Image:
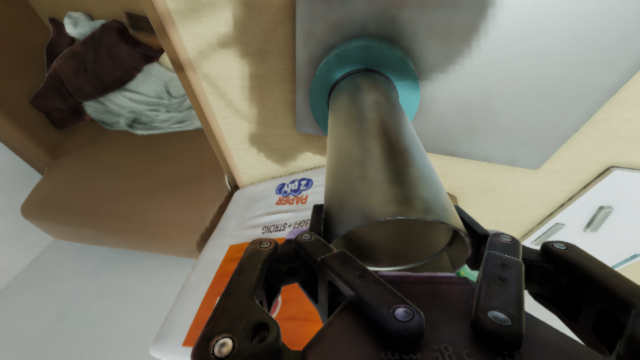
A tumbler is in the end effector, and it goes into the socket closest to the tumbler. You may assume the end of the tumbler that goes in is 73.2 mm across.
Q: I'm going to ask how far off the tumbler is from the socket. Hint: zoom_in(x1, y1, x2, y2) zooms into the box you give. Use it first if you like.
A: zoom_in(230, 10, 530, 310)
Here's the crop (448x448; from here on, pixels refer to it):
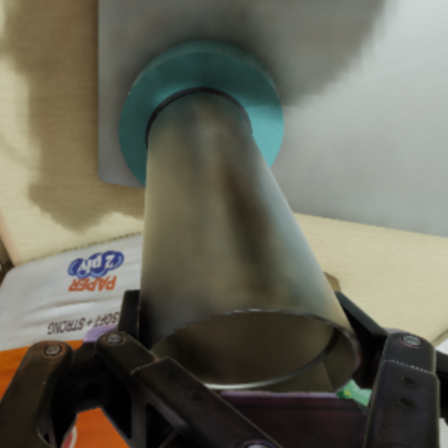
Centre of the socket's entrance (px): (197, 140)
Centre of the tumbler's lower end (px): (196, 141)
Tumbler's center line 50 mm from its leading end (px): (203, 176)
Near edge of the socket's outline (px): (202, 91)
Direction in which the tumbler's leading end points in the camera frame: [0.03, -0.68, 0.73]
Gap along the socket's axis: 9.1 mm
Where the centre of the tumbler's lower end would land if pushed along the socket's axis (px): (197, 135)
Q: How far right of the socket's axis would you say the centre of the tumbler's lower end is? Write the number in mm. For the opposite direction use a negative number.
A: -0.6
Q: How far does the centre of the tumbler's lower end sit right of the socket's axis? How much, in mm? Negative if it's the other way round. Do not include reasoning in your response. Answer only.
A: -0.6
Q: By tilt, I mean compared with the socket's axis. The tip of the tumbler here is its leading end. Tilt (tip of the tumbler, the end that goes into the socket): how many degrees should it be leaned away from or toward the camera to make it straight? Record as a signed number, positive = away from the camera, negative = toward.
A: -3°
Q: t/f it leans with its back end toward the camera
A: true
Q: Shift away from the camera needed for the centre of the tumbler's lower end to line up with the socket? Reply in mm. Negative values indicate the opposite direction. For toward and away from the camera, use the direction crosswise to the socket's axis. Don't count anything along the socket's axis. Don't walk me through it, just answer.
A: 4.3
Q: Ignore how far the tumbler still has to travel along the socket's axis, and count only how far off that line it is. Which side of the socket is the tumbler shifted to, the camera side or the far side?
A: The camera side, 4.3 mm.
